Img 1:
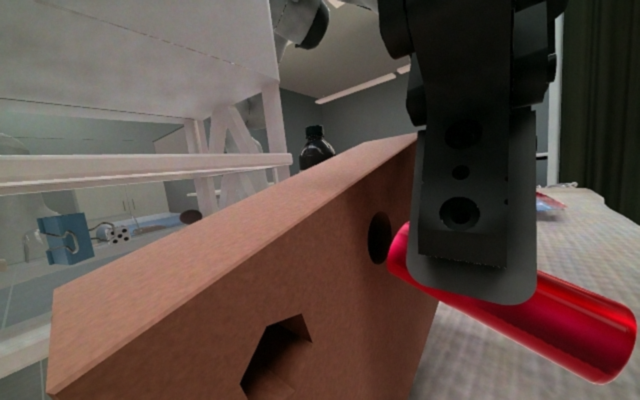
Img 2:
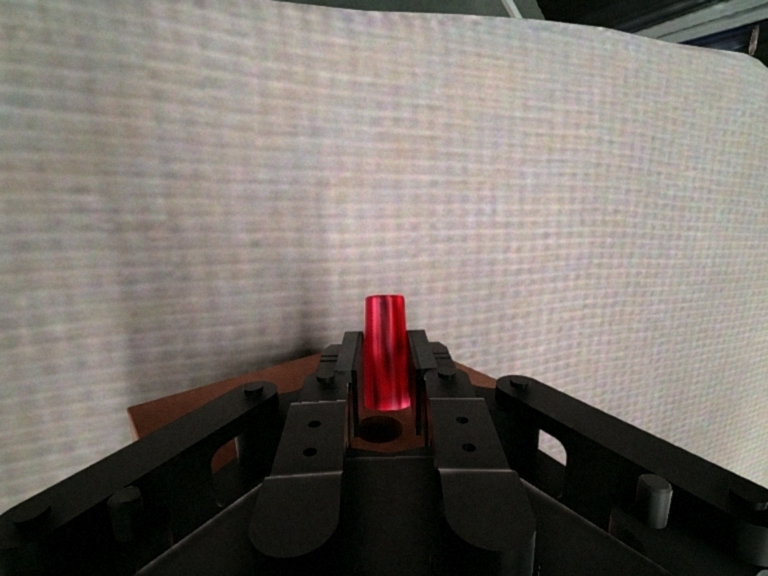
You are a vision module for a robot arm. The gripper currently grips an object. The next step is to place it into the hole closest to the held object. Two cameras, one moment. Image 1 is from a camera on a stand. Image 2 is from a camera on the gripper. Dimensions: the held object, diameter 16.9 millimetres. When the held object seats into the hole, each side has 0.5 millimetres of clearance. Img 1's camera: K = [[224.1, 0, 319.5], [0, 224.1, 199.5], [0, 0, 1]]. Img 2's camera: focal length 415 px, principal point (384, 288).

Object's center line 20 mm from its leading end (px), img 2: (385, 351)
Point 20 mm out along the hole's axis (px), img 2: (378, 379)
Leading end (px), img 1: (401, 246)

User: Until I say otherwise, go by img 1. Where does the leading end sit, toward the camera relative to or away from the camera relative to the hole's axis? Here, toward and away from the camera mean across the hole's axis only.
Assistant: Toward

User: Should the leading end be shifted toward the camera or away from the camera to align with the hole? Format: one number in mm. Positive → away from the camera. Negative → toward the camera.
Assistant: 3

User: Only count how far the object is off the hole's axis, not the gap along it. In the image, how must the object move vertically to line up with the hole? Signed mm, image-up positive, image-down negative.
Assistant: +2 mm

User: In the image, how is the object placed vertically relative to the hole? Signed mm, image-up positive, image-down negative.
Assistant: -2 mm

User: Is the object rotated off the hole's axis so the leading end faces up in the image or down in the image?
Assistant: Up

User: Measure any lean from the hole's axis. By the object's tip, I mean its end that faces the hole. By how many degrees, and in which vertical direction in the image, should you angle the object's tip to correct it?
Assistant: 18° down
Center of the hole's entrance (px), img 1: (380, 237)
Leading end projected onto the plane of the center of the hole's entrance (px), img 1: (375, 242)
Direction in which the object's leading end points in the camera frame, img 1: [-0.69, -0.30, 0.66]
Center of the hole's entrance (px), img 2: (379, 428)
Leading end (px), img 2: (387, 405)
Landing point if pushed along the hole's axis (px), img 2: (387, 425)
